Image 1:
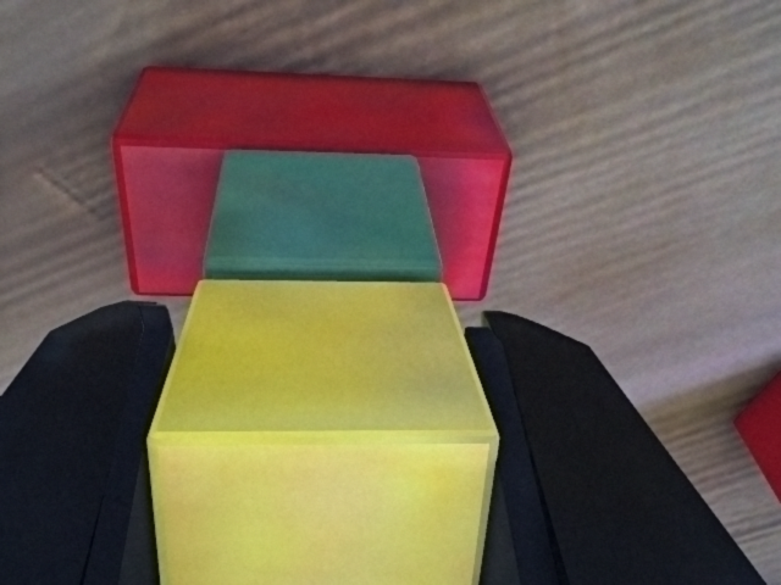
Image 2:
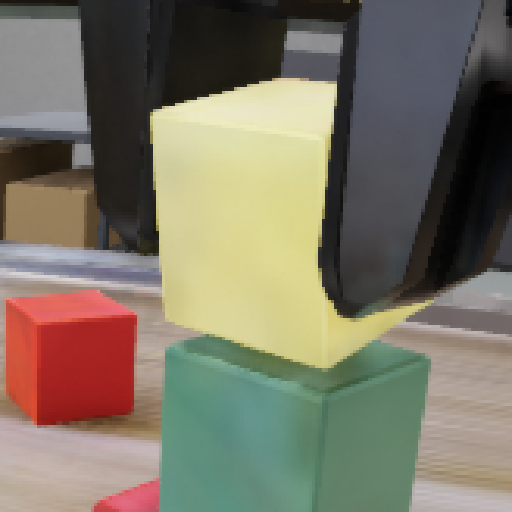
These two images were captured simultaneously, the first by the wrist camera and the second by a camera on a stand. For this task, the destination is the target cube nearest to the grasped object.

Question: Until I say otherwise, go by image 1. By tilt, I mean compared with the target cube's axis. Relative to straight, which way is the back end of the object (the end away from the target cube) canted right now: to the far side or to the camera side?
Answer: Camera side
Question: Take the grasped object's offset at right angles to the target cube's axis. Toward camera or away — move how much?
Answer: 0.7 mm away from the camera.
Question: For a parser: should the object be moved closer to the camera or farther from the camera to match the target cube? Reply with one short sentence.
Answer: It should be moved farther from the camera.
